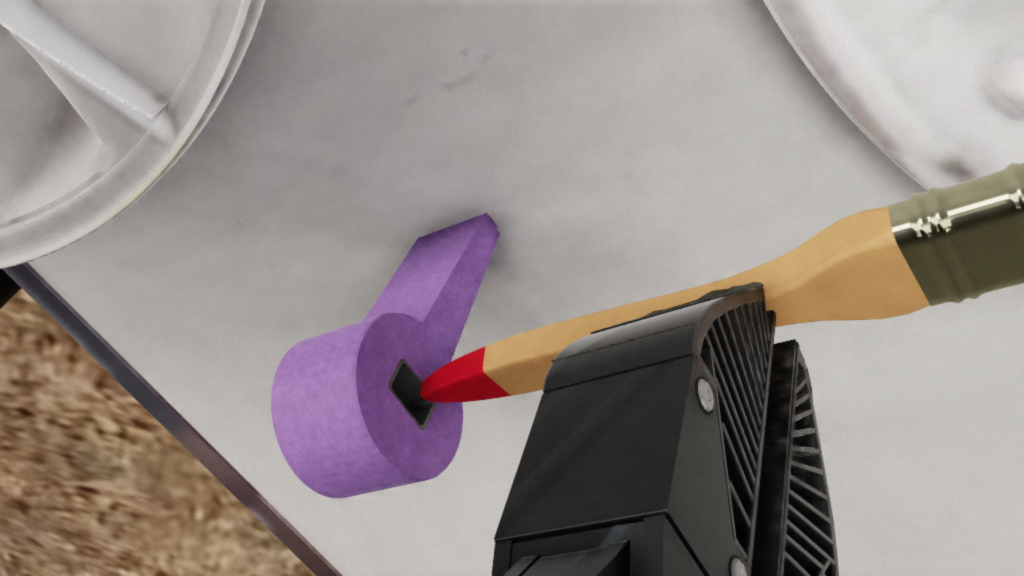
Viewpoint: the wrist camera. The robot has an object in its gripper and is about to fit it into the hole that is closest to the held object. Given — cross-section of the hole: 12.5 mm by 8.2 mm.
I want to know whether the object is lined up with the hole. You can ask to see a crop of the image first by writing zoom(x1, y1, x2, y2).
zoom(310, 270, 560, 520)
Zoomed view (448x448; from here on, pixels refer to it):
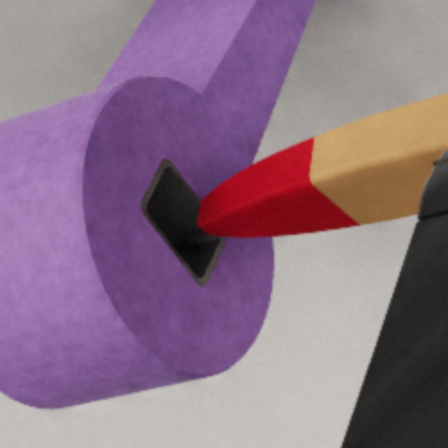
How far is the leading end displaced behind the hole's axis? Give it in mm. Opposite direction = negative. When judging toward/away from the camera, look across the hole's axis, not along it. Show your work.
Leading end at (206, 217), hole at (184, 222)
Gap along the axis ≈ 0.2 mm
Pushed straight in, it lands at (204, 217)
Its miss has a component of 20.7 px away from the viewer
Scale that way ≈ 4.89 px/mm
Offset = 20.7 / 4.89 = 4.2 mm
Answer: 4.2
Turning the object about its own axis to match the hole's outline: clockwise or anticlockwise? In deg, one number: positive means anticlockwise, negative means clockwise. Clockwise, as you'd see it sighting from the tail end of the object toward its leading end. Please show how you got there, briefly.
Across its leading end, its midline runs from (203, 233) to (208, 202)
Matched to the hole, that would run from (200, 229) to (211, 205)
So it's rolled about 17° anticlockwise
Answer: -17
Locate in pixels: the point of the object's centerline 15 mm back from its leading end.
(305, 190)
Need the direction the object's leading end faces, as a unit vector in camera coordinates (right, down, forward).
[-0.83, 0.27, 0.49]
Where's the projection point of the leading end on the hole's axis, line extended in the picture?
(185, 222)
